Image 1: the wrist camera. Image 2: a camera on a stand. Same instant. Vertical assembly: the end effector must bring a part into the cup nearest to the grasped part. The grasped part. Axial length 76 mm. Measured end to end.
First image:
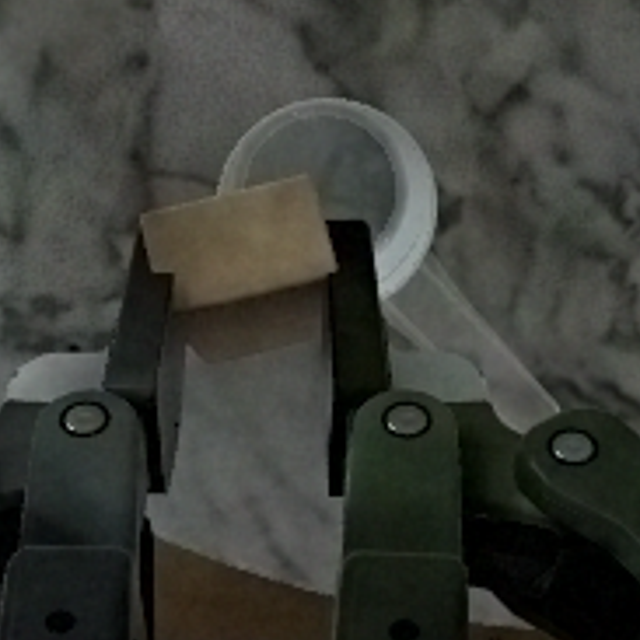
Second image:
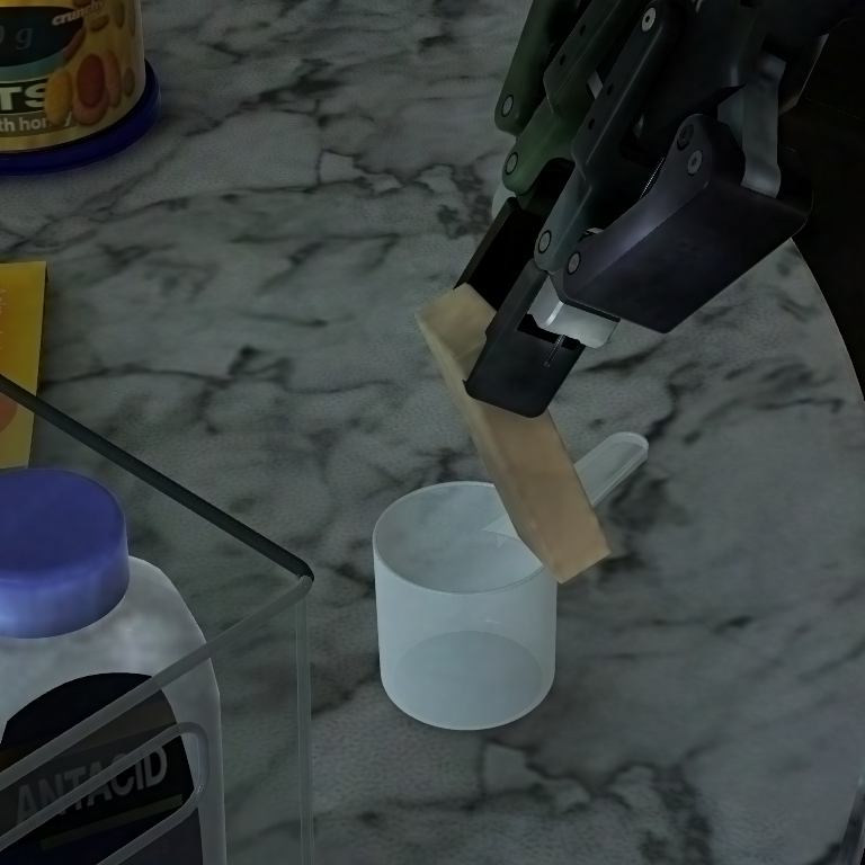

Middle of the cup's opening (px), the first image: (327, 208)
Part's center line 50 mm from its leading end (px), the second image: (498, 398)
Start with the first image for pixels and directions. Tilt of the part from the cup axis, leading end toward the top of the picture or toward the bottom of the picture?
Down
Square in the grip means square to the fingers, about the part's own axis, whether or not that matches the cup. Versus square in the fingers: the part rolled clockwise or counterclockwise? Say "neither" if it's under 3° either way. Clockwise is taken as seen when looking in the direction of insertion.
Counterclockwise
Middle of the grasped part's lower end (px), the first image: (255, 317)
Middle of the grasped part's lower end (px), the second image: (565, 545)
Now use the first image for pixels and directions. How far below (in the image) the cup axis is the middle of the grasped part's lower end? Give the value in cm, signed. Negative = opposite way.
2.25
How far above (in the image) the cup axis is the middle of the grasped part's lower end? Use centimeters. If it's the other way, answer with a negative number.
-2.25
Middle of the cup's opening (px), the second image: (465, 536)
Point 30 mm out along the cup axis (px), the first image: (333, 225)
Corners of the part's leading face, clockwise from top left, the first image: (189, 296), (304, 268), (323, 337), (205, 366)
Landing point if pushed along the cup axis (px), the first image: (256, 312)
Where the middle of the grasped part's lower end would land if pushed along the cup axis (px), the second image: (565, 560)
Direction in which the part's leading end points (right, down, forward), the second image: [0.35, 0.72, 0.60]
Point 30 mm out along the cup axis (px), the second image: (463, 440)
